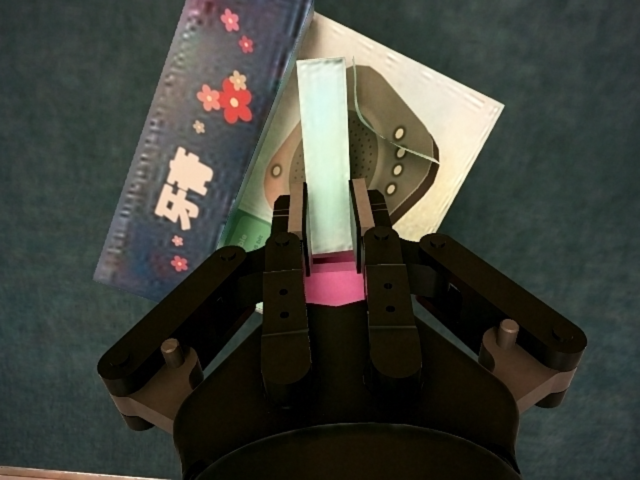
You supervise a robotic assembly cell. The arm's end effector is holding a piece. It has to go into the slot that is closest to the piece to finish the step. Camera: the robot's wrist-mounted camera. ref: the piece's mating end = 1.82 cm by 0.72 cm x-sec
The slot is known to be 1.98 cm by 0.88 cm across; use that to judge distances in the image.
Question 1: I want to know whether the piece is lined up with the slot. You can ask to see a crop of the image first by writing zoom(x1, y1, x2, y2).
zoom(260, 90, 500, 330)
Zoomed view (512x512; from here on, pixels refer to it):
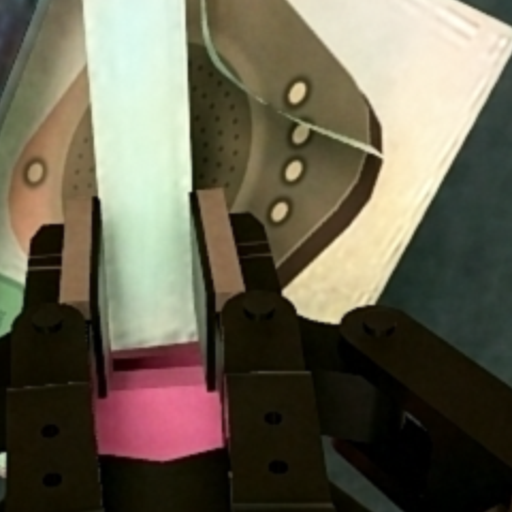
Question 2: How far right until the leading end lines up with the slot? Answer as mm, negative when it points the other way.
+1
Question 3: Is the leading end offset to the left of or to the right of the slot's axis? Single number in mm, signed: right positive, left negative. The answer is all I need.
-1
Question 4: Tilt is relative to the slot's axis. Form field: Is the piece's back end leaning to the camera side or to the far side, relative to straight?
The back end leans 6° to the camera side.
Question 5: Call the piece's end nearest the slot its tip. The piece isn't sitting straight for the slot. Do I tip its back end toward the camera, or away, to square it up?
Away
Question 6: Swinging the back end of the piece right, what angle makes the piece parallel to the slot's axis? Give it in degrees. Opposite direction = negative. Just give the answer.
0
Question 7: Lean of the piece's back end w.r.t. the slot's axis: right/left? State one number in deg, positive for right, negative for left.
0
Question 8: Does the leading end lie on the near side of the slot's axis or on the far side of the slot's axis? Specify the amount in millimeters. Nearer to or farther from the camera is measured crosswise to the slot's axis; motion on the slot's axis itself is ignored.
7 mm to the near side
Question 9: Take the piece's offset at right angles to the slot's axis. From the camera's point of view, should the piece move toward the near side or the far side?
Toward the far side.
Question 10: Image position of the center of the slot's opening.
x=157, y=362
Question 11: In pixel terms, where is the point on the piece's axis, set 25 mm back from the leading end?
x=145, y=226
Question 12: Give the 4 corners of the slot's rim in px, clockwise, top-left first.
x=112, y=359, x=201, y=353, x=205, y=365, x=112, y=371
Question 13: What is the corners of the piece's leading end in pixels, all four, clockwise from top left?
x=110, y=338, x=194, y=331, x=198, y=345, x=110, y=352
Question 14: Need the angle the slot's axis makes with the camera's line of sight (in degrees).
72
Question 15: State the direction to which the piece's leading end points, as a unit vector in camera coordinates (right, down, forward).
[0.07, 0.93, 0.37]
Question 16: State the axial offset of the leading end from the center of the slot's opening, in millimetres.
7
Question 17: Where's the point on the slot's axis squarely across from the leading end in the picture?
x=155, y=331
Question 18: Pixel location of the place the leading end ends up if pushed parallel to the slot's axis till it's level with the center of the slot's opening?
x=155, y=373
